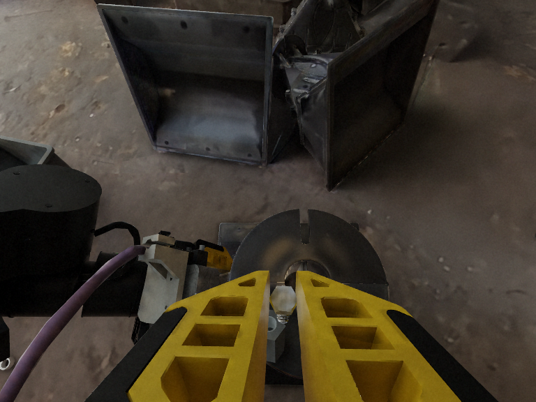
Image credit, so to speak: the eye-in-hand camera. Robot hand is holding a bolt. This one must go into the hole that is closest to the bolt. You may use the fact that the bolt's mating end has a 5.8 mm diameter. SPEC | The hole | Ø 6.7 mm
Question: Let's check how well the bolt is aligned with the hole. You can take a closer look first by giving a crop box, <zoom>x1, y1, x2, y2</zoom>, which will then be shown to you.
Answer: <zoom>230, 280, 330, 380</zoom>
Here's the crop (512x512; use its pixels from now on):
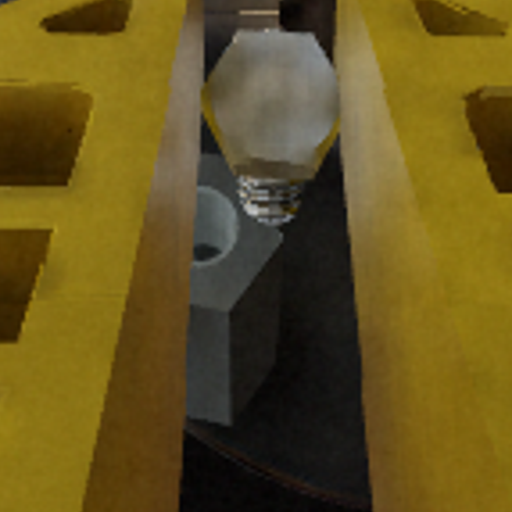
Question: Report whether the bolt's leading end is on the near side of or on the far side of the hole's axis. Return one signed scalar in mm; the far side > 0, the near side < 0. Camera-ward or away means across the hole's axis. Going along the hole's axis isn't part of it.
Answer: -3
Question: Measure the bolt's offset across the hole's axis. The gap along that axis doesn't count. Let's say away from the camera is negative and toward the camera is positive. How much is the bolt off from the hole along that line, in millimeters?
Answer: +3 mm
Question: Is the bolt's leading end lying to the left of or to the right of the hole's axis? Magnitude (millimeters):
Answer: Right, 7 mm
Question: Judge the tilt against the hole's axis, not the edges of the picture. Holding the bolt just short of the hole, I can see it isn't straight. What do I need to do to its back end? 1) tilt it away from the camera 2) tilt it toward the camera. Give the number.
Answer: 1
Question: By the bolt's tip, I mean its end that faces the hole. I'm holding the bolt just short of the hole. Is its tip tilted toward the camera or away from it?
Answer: Away from the camera.
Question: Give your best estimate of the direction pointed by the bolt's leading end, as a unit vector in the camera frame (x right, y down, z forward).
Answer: [0.04, 0.67, 0.74]
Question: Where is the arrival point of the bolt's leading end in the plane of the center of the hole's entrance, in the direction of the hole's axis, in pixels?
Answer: (268, 261)
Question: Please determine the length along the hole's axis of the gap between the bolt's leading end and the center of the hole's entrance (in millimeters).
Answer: 17 mm
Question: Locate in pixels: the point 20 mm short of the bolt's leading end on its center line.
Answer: (274, 112)
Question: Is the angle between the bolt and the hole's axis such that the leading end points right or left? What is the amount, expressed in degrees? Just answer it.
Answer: Right, 1 degree
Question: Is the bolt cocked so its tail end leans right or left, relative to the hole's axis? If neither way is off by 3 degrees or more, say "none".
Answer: none
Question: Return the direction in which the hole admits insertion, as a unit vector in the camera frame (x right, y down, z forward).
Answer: [0.02, 0.74, 0.68]
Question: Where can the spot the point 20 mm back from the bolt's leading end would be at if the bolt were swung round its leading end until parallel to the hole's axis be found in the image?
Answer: (276, 88)
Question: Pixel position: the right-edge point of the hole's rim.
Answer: (233, 226)
